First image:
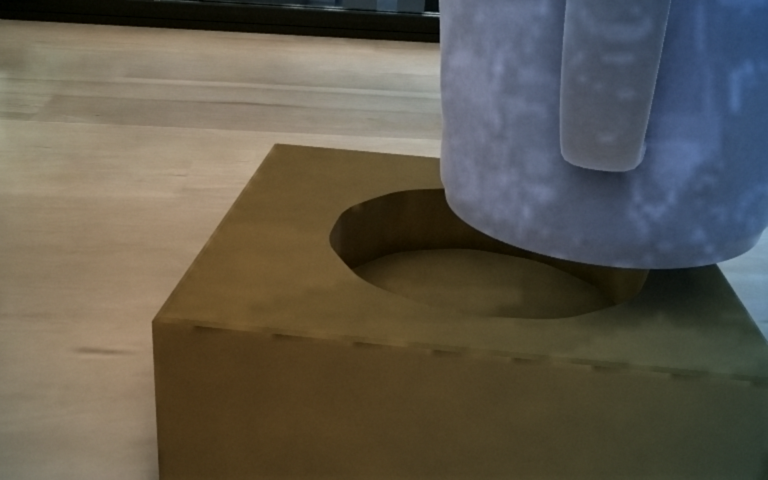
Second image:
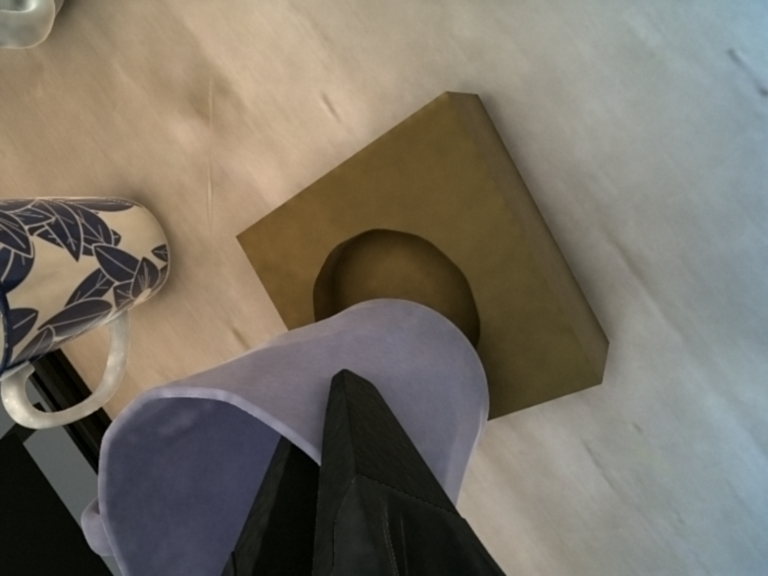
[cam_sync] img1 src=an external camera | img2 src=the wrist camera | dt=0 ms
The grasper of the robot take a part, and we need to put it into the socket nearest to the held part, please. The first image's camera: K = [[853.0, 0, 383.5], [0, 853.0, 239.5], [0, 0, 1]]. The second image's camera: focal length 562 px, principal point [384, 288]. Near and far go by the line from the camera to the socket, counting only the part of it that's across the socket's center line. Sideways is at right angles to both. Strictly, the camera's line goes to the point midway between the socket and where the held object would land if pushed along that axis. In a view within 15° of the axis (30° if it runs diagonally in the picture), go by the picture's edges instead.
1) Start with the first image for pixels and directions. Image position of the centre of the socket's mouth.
[487, 242]
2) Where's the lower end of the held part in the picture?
[598, 203]
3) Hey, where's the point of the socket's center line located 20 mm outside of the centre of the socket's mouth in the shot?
[497, 160]
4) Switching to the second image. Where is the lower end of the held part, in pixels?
[401, 383]
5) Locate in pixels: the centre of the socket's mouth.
[390, 318]
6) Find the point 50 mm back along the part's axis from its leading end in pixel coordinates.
[337, 448]
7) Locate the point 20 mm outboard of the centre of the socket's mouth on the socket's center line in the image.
[369, 336]
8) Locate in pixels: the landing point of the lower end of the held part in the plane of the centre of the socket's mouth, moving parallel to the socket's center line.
[414, 370]
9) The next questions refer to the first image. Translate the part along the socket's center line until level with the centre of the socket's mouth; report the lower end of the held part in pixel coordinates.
[588, 255]
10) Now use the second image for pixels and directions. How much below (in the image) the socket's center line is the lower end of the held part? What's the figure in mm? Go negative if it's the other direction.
21
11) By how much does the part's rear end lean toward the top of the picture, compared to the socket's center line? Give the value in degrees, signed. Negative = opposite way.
1
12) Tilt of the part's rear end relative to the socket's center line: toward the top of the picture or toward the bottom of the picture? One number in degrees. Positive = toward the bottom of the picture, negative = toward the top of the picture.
-1
